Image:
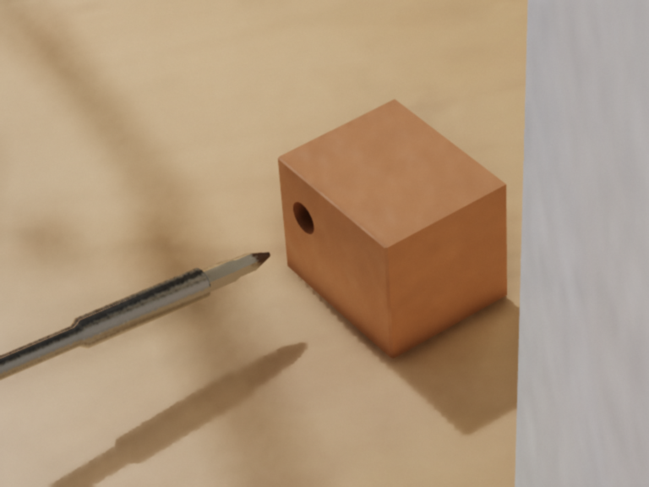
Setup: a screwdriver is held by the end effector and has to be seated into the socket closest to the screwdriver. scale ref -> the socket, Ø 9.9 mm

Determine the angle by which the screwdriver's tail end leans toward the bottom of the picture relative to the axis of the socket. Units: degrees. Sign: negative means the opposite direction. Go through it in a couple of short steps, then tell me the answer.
Leading end at [268, 254]
50 mm back along its center line: [114, 319]
If it were straight, that would be at [116, 333]
The difference has a component of 13.3 px toward the top of the picture
At about 3.75 px/mm, that's 13.3 / 3.75 = 3.5 mm
Its tail end leans asin(3.5 / 50) = 4° that way, so its leading end points toward the bottom of the picture
=> -4

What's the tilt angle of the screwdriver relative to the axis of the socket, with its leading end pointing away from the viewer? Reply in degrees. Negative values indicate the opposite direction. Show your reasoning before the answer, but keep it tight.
Leading end at [268, 254]
50 mm back along its center line: [114, 319]
If it were straight, that would be at [116, 333]
The difference has a component of 3.7 px toward the viewer
At about 1.21 px/mm, that's 3.7 / 1.21 = 3.1 mm
Its tail end leans asin(3.1 / 50) = 4° that way, so its leading end points away from the viewer
=> +4

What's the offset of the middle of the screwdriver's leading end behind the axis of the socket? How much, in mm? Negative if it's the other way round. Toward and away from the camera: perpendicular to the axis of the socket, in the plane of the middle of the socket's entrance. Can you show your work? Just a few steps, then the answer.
Leading end at [268, 254], socket at [303, 218]
Gap along the axis ≈ 13.4 mm
Pushed straight in, it lands at [308, 233]
Its miss has a component of 3.1 px away from the viewer
Scale that way ≈ 1.47 px/mm
Offset = 3.1 / 1.47 = 2.1 mm
=> +2.1

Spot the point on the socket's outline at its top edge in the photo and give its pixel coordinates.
[295, 202]

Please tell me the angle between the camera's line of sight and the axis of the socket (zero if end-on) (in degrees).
66 degrees

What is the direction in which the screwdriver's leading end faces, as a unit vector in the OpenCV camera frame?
[0.81, -0.35, 0.47]
